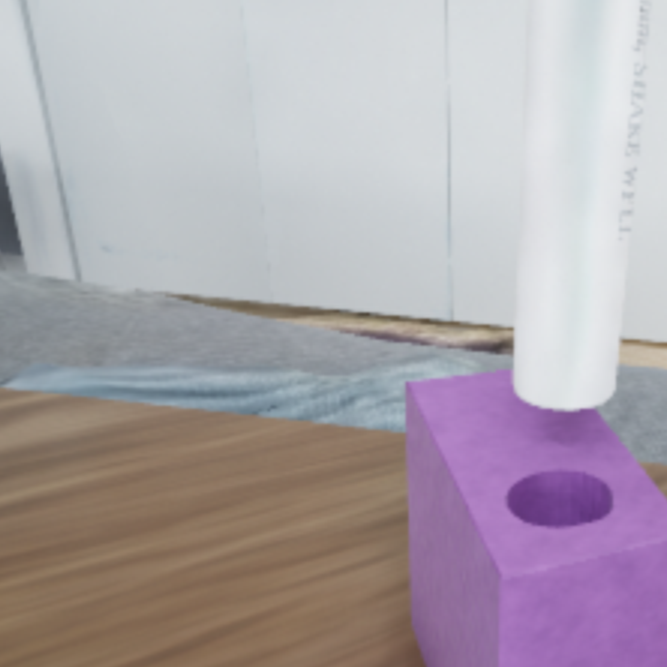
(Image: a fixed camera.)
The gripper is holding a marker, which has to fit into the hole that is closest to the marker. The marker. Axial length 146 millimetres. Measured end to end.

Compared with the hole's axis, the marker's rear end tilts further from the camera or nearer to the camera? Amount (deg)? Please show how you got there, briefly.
If it were straight, the marker would be seen about 63° from end-on
It's seen about 66° from end-on
Its rear end leans 66 - 63 = 3° further from the camera, so its lower end points nearer to the camera
=> 3 degrees further
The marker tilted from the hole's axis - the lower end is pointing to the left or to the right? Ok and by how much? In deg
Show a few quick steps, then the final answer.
Lower end at [564, 392]
30 mm back along its center line: [578, 181]
If it were straight, that would be at [573, 184]
The difference has a component of 4.5 px to the right
At about 8.09 px/mm, that's 4.5 / 8.09 = 0.6 mm
Its rear end leans asin(0.6 / 30) = 1° that way, so its lower end points to the left
=> 1 degree left
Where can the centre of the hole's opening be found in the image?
[561, 498]
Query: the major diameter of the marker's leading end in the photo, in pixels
102
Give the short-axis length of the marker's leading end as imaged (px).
41
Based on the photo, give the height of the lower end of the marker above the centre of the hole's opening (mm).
16.5
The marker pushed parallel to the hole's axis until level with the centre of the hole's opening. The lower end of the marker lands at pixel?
[559, 491]
